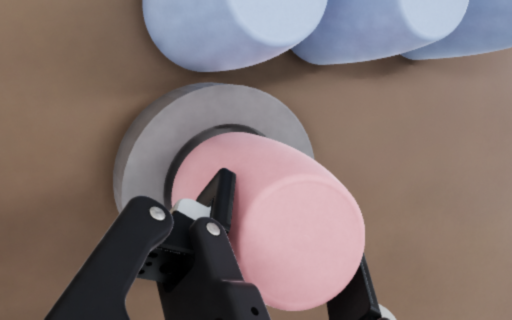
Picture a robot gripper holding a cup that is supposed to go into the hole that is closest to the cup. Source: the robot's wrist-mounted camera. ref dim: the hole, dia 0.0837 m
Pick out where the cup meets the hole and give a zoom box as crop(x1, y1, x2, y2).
crop(90, 10, 400, 320)
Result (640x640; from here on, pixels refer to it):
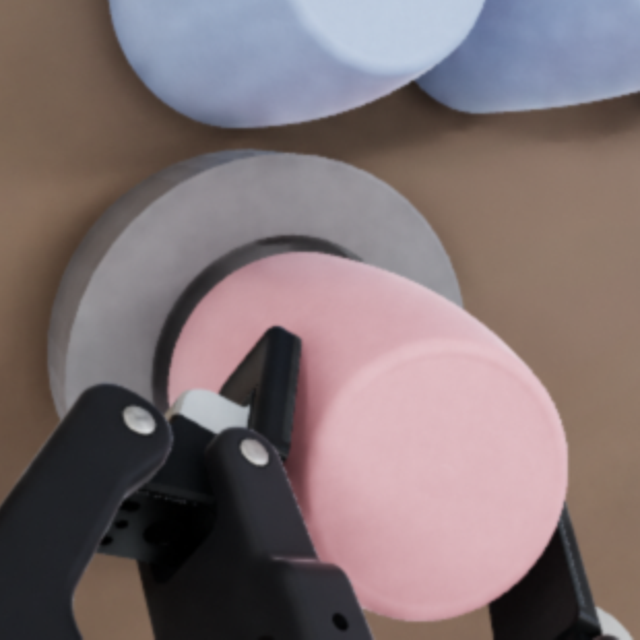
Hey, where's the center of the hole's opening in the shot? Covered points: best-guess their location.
(286, 370)
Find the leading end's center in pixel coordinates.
(302, 384)
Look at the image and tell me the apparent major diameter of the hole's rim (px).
273 px
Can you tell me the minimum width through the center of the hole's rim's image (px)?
242 px
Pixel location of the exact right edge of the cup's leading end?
(425, 371)
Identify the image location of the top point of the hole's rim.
(284, 235)
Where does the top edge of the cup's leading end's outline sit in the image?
(297, 251)
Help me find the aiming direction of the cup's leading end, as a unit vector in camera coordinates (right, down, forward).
[-0.29, -0.09, 0.95]
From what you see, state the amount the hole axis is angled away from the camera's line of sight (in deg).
26.9 degrees
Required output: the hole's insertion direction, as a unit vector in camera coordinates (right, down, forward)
[-0.43, -0.19, 0.88]
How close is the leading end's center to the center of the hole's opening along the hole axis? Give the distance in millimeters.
14.0 mm
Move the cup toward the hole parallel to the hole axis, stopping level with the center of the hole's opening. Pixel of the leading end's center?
(284, 372)
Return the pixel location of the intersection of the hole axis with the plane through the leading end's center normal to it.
(304, 382)
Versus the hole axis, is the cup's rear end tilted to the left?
Yes
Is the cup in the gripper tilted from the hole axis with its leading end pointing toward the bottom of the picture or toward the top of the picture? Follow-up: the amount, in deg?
Down, 6.7 degrees
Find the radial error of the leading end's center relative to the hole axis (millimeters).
0.9 mm
